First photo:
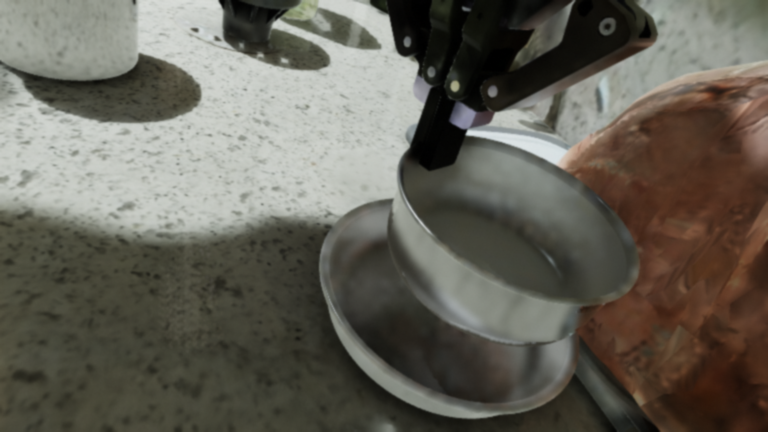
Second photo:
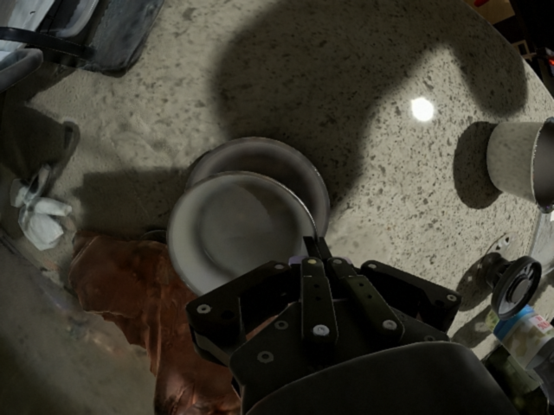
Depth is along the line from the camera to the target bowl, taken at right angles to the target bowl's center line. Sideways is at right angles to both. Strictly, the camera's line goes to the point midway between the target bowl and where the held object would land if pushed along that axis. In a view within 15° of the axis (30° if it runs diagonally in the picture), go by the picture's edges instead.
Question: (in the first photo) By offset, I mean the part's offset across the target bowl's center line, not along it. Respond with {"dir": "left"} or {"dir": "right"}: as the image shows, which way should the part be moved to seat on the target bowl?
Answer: {"dir": "left"}
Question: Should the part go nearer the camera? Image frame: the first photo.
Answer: Yes
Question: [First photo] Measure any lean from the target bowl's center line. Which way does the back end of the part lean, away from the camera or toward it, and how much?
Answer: Toward the camera, 1.6 degrees.
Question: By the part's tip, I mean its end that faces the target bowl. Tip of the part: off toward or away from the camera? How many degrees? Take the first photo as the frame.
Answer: Away, 1.6°
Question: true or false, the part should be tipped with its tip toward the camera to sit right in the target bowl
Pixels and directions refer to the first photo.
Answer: true
